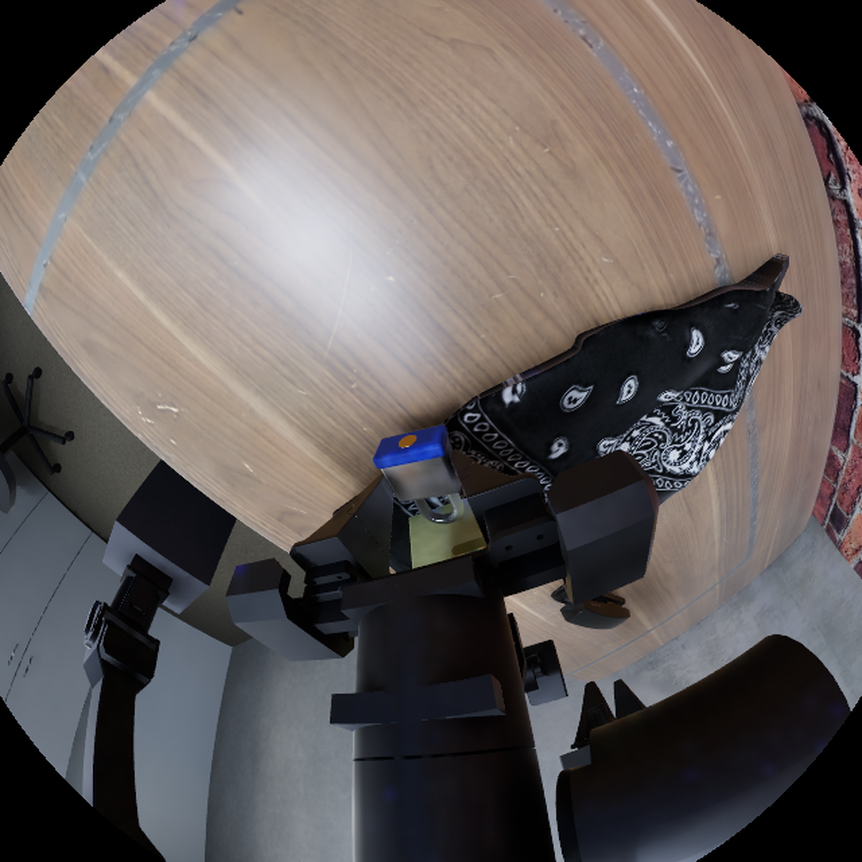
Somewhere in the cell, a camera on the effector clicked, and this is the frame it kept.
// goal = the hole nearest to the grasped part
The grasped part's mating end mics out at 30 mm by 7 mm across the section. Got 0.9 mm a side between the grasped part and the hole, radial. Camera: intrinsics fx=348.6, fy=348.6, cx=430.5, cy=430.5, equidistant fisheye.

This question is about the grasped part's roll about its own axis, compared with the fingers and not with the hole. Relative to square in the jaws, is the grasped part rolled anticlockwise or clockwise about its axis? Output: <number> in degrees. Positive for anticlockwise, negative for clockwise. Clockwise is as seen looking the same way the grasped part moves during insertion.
-12
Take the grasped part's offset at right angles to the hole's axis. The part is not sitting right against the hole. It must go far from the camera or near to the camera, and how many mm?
Near to the camera, by 12 mm.
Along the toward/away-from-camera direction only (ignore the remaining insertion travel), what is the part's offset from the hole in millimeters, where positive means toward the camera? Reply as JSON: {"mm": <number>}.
{"mm": -12}
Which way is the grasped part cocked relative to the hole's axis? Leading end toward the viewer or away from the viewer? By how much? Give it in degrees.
0°
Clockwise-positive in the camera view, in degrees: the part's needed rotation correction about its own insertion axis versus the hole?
-14°
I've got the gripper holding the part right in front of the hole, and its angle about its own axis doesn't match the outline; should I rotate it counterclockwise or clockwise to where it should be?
Rotate it 14° counterclockwise.
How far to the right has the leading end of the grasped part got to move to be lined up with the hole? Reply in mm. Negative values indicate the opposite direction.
+8
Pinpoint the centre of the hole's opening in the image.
(473, 544)
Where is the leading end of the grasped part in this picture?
(448, 522)
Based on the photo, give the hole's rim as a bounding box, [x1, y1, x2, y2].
[451, 534, 495, 555]
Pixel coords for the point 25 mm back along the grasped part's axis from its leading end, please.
(435, 497)
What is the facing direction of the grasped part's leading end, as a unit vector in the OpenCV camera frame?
[0.35, 0.79, 0.49]
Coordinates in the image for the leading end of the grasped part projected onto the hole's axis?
(465, 528)
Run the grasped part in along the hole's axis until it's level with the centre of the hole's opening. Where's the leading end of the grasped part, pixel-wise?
(457, 538)
